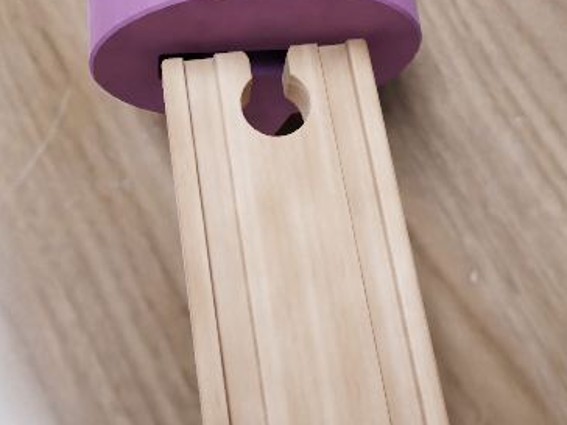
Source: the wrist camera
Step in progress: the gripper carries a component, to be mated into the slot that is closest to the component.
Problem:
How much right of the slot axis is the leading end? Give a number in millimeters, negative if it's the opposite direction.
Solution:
1

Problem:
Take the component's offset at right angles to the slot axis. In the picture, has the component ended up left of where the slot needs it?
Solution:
No
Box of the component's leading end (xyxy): [160, 35, 366, 83]

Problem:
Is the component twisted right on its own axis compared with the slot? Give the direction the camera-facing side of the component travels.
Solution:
No

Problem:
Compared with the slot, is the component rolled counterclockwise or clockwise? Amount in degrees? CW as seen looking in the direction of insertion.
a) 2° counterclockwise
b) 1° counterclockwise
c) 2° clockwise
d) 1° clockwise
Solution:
a

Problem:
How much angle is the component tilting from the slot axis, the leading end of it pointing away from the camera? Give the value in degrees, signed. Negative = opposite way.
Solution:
1

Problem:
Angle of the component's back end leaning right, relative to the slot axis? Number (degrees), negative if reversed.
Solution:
4

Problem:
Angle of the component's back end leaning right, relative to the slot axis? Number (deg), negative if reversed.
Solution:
4
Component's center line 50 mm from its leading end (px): (308, 319)

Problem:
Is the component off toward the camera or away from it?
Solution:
toward

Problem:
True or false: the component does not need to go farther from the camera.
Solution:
False
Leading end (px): (264, 59)
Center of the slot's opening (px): (260, 63)
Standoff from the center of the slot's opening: 2 mm
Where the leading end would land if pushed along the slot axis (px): (263, 52)
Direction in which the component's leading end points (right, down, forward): [-0.21, -0.89, 0.40]
